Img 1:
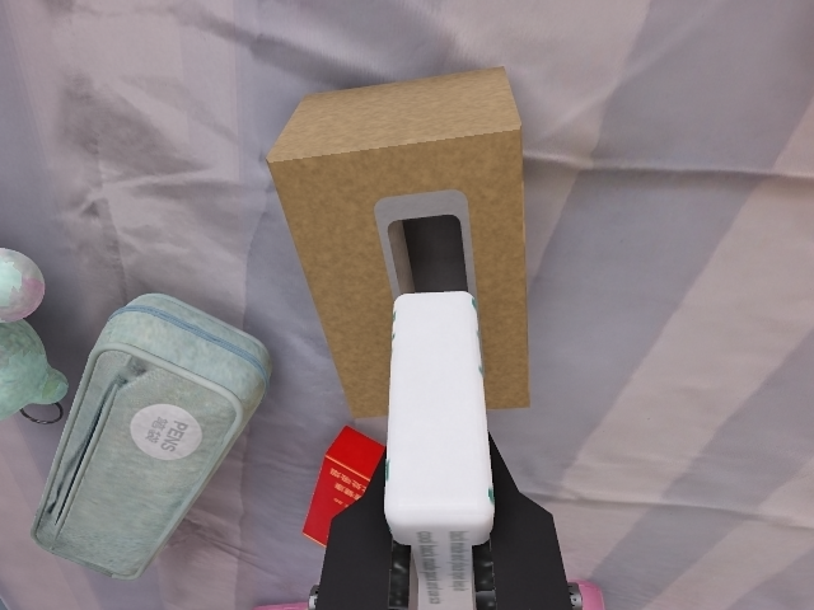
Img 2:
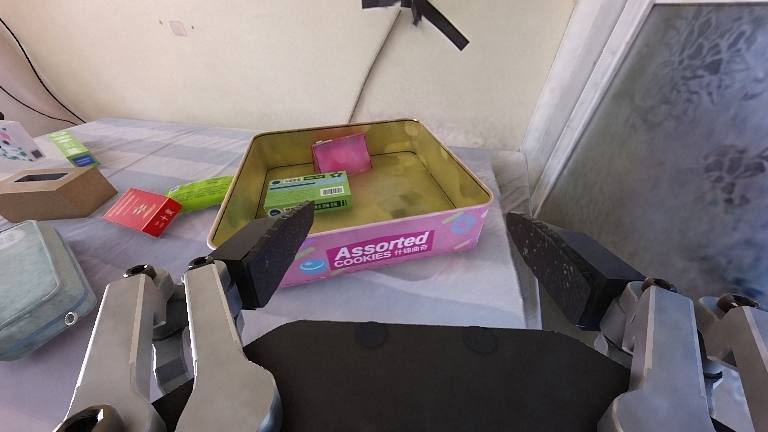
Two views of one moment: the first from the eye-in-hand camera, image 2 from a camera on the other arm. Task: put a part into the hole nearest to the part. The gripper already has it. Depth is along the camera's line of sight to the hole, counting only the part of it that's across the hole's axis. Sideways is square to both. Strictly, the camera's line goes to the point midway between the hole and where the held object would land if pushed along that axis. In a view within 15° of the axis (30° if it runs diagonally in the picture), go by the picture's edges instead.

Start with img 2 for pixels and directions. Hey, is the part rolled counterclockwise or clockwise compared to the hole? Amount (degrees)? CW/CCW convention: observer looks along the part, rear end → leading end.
5 degrees clockwise
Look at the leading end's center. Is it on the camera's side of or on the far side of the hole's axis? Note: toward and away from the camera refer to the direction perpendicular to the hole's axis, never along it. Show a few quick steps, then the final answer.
Img 2: leading end at (18, 157), hole at (41, 177)
Img 1: leading end at (438, 364), hole at (435, 302)
Let g be the gap along the axis, d the offset away from img 2's camera, and s the offset downward in img 2
s ≈ 1.0 mm
In img 2 it looks 30.9 mm out along the axis: 0.96 g + 0.29 d = 30.9
In img 1 it looks 15.9 mm out along the axis: 0.62 g - 0.69 d - 0.37 s = 15.9
Solving: g = 30.9 mm, d = 4.2 mm
Final answer: Far side
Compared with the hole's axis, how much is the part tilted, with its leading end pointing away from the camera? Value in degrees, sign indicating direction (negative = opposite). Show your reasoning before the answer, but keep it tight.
If it were straight, the part would be seen about 76° from end-on
It's seen about 69° from end-on
Its rear end leans 76 - 69 = 7° towards the camera, so its leading end points away from the camera
Final answer: 7
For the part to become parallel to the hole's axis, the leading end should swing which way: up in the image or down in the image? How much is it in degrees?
6 degrees up
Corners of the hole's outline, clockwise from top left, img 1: (385, 221), (459, 213), (476, 368), (416, 373)
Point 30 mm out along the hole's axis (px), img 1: (434, 373)
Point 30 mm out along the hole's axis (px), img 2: (21, 158)
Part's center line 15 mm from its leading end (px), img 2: (9, 147)
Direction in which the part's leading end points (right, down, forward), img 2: [-0.14, 0.76, 0.63]
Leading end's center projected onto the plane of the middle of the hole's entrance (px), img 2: (39, 177)
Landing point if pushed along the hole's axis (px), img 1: (439, 291)
